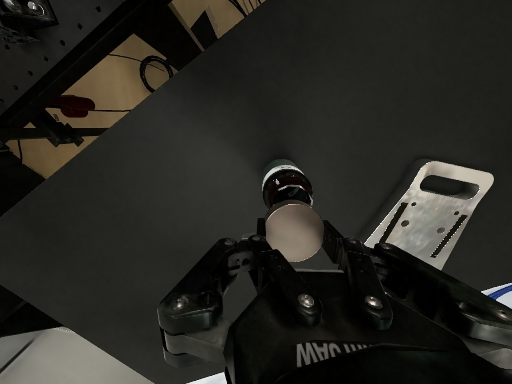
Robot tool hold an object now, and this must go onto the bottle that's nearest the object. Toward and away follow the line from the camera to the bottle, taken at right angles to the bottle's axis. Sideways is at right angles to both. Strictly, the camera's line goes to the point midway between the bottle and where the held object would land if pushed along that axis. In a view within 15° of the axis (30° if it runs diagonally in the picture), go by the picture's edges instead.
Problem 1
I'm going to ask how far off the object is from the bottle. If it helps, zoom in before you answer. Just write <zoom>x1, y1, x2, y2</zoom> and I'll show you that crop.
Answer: <zoom>230, 170, 330, 270</zoom>
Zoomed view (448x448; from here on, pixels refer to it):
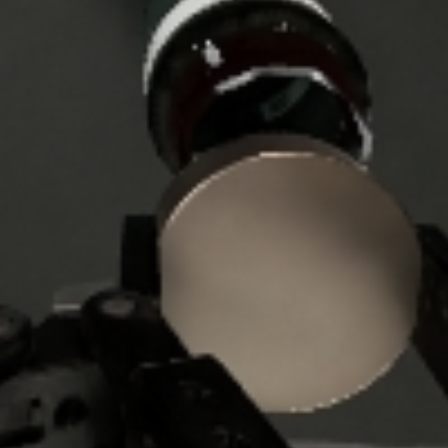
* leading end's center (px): (270, 252)
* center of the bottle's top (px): (275, 154)
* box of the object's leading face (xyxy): [146, 132, 394, 366]
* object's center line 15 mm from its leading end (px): (283, 281)
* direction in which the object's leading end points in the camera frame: [0.02, -0.18, 0.98]
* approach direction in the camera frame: [0.02, -0.37, 0.93]
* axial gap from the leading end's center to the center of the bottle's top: 3.01 cm
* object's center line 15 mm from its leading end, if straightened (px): (283, 294)
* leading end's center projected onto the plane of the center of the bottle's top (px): (250, 187)
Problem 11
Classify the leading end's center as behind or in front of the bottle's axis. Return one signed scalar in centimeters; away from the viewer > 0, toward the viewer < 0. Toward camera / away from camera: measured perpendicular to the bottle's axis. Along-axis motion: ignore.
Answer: 0.65
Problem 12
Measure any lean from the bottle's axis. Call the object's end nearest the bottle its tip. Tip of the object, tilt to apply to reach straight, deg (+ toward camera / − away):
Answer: 11°
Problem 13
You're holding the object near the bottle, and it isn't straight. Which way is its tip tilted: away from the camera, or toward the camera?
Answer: away
